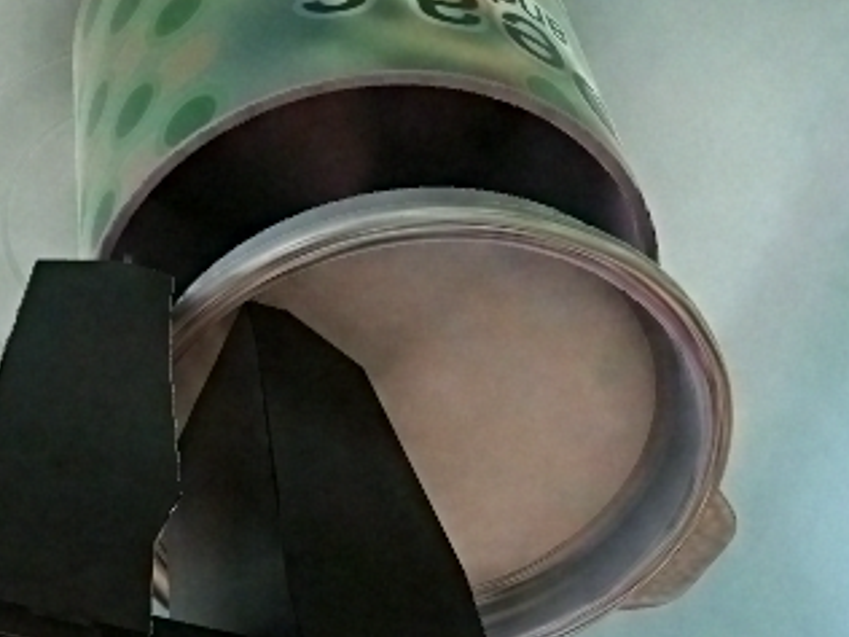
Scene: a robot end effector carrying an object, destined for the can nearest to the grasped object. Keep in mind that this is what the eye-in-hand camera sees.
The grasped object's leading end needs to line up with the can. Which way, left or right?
Left

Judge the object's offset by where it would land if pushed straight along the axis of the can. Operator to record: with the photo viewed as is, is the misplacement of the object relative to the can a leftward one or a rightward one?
Rightward

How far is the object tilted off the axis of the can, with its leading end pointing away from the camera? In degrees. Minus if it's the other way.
+1

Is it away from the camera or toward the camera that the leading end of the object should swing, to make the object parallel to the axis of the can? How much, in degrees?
1 deg toward

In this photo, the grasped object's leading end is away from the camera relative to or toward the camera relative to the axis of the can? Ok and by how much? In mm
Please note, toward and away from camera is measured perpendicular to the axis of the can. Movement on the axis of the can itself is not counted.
5.3 mm away

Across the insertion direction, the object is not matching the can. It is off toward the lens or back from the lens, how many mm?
Back from the lens, 5.3 mm.

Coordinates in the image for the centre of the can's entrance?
x=371, y=320

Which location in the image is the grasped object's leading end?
x=405, y=413

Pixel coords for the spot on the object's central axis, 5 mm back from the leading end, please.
x=411, y=445

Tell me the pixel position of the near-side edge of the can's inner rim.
x=321, y=94

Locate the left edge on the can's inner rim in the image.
x=105, y=378

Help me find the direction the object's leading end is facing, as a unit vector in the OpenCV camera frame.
[-0.06, -0.62, 0.78]

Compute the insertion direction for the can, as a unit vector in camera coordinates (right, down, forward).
[-0.07, -0.64, 0.77]

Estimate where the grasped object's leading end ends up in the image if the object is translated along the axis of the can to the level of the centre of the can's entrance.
x=391, y=353

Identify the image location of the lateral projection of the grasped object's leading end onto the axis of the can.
x=384, y=380
